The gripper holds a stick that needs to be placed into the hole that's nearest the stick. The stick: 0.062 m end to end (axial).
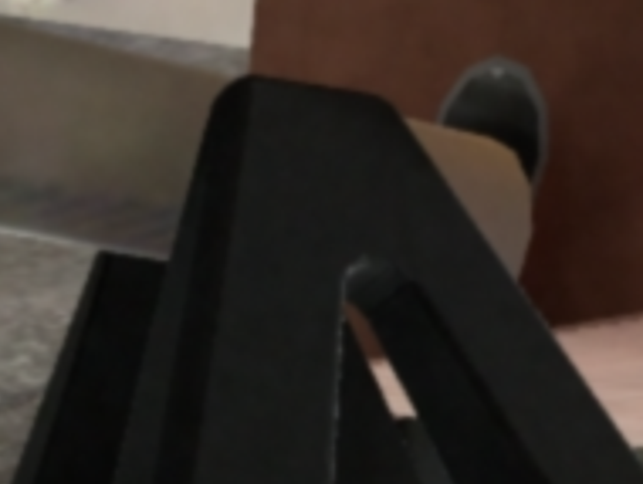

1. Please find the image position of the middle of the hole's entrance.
(484, 151)
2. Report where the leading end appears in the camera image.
(478, 224)
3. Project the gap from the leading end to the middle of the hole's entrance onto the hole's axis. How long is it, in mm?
2.8 mm
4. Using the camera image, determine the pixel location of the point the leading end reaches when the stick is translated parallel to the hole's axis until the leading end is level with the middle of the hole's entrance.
(504, 229)
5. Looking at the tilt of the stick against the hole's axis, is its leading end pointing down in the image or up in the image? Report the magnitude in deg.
up, 1 deg
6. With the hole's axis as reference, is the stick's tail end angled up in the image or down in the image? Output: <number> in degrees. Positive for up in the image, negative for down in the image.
-1
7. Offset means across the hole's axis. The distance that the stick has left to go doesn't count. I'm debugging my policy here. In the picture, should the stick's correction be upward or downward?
Upward
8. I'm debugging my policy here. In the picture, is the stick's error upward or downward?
Downward
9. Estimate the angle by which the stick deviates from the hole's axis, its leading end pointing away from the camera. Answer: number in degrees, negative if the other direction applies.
-1
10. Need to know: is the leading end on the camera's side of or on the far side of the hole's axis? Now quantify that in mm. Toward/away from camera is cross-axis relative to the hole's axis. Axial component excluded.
camera's side, 4.6 mm
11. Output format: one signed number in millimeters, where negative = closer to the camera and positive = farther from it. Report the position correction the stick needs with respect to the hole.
4.6
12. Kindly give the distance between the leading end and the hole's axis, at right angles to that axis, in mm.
7.4 mm
